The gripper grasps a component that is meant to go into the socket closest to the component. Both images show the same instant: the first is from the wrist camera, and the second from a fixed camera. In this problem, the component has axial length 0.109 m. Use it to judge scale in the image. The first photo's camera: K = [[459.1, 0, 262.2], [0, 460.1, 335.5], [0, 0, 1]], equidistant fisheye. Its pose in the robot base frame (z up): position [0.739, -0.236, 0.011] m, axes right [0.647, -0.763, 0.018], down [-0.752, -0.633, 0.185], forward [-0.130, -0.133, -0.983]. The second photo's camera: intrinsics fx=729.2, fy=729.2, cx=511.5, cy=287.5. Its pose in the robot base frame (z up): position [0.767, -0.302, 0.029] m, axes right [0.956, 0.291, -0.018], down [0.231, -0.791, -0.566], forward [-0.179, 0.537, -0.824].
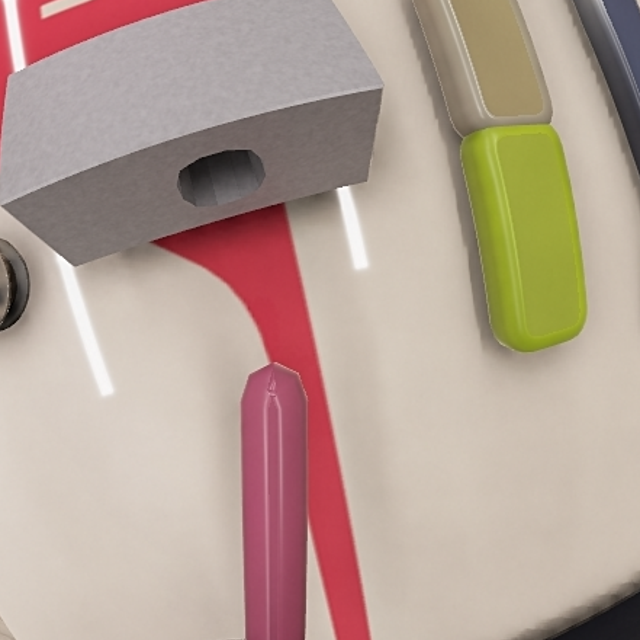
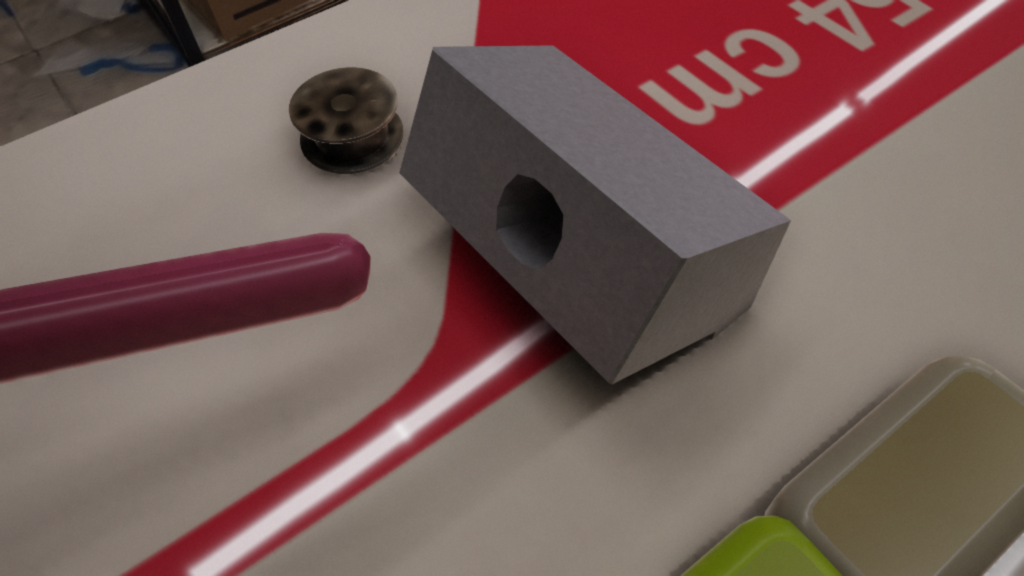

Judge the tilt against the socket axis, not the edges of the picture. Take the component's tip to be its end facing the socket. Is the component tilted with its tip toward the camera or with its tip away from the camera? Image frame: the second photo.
It's tilted 19° with its tip toward the camera.
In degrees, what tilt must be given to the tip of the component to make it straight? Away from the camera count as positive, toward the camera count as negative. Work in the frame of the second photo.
+19°
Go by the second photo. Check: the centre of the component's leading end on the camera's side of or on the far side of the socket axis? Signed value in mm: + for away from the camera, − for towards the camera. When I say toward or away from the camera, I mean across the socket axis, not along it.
-0.3
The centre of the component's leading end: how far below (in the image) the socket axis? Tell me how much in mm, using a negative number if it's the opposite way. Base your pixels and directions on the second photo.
0.4
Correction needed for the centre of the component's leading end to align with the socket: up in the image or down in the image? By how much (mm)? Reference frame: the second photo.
0.4 mm up
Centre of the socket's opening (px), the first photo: (221, 179)
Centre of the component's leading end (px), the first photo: (274, 362)
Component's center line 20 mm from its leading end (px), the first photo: (275, 494)
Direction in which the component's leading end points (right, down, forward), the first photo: [-0.01, -1.00, 0.04]
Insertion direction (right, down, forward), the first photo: [-0.25, -0.93, 0.26]
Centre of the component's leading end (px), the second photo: (370, 263)
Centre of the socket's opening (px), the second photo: (528, 222)
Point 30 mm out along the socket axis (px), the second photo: (386, 256)
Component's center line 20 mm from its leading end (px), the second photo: (223, 292)
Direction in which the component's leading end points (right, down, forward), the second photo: [0.90, -0.21, 0.39]
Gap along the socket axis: 33.2 mm
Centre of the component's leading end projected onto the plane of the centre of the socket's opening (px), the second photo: (529, 224)
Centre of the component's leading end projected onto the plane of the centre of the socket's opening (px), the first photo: (224, 179)
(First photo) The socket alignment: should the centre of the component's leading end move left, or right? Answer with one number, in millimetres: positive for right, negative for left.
-0.5
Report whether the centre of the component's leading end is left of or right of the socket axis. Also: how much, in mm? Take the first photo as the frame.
0.5 mm right
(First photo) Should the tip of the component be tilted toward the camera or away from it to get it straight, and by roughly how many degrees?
Away from the camera, 13°
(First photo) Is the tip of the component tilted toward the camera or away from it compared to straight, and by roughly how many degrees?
Toward the camera, 13°
